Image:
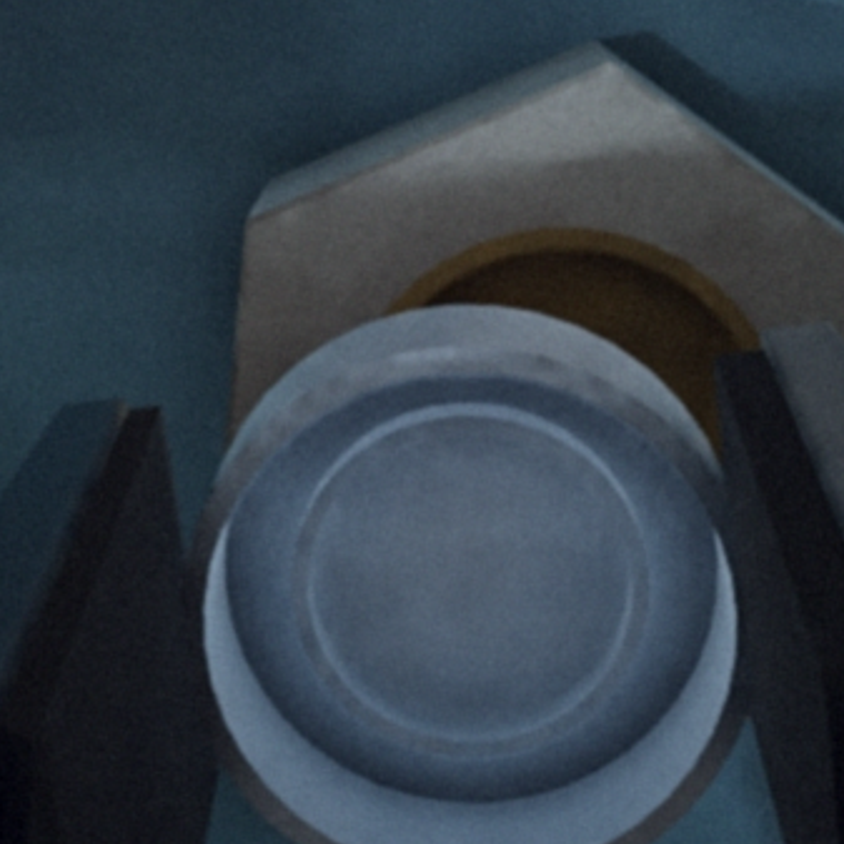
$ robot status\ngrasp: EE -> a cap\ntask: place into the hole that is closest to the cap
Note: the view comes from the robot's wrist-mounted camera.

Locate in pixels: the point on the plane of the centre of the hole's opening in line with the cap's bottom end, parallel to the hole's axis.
[466, 365]

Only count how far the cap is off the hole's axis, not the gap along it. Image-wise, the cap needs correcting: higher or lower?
Lower

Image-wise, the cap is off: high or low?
High

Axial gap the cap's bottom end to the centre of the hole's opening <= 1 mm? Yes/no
no

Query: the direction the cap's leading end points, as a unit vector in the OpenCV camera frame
[0.06, -0.17, 0.98]

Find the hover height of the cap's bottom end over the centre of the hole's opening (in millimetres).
54.1 mm

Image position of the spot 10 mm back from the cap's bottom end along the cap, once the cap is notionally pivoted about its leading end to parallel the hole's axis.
[471, 615]

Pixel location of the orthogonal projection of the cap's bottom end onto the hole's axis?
[603, 676]

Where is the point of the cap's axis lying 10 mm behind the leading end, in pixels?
[468, 617]

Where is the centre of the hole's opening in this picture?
[562, 449]

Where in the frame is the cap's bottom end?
[470, 561]
